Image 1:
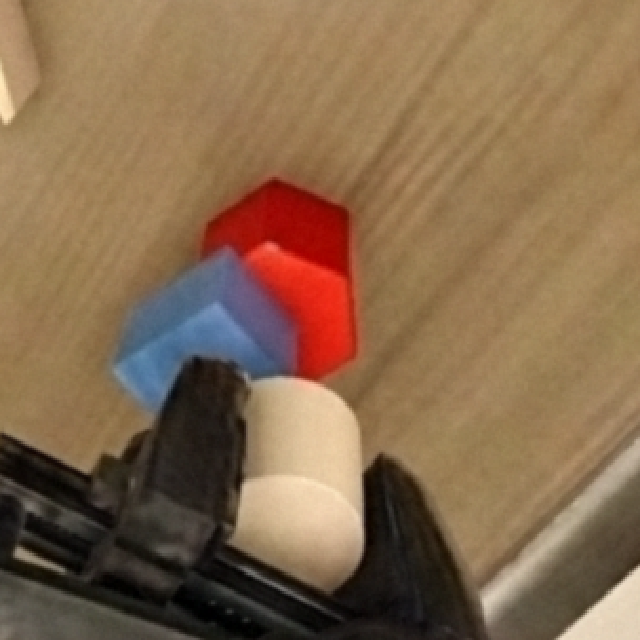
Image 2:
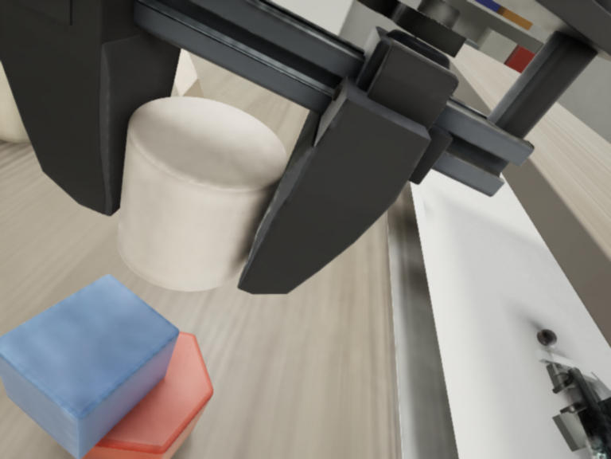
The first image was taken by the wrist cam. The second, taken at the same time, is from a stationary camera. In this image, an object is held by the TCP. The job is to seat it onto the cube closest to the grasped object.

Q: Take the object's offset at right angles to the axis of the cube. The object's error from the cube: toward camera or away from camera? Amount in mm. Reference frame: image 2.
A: Away from camera, 9.4 mm.
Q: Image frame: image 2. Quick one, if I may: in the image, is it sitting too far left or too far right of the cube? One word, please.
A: right
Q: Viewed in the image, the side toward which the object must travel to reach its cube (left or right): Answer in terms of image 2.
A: Left
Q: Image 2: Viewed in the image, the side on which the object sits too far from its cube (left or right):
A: Right
